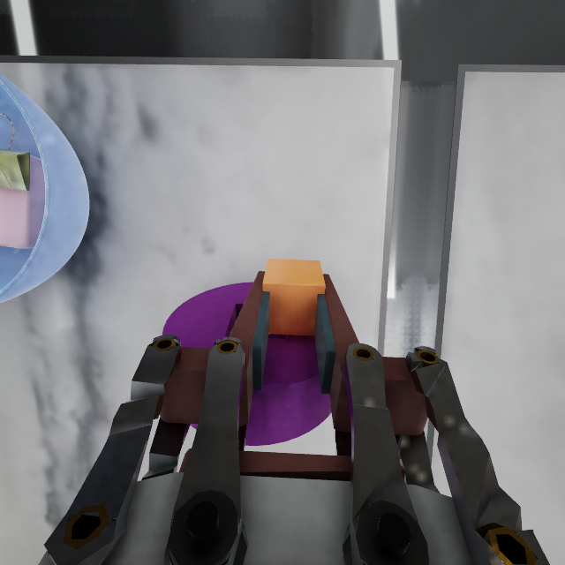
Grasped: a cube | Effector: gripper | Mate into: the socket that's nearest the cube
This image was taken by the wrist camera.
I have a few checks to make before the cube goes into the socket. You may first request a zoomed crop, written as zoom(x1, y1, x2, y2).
zoom(200, 220, 460, 480)
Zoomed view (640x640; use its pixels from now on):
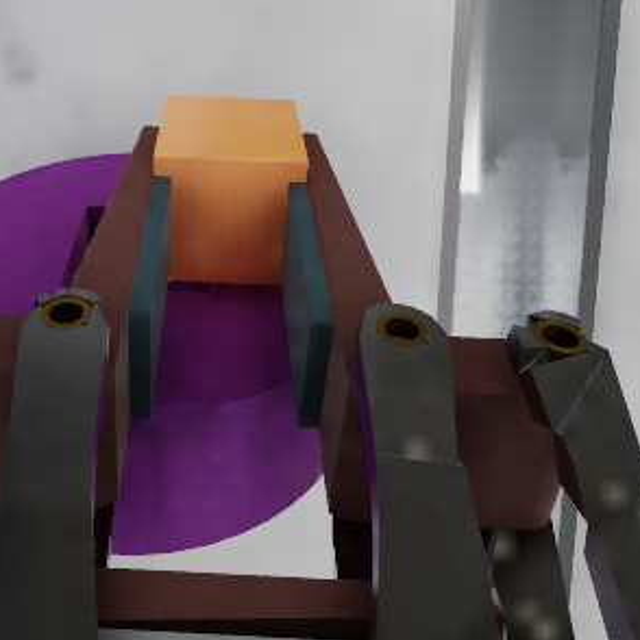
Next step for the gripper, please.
Shift the cube 17 mm left and 1 mm to the far side. Then guide it straight in.
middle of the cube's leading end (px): (224, 242)
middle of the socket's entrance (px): (143, 245)
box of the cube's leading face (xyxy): [153, 204, 295, 287]
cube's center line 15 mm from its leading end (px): (228, 179)
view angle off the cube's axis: 57 degrees
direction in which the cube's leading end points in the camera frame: [-0.03, 0.90, 0.44]
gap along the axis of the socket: 2 mm
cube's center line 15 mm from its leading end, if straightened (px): (228, 179)
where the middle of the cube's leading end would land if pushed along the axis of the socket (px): (224, 250)
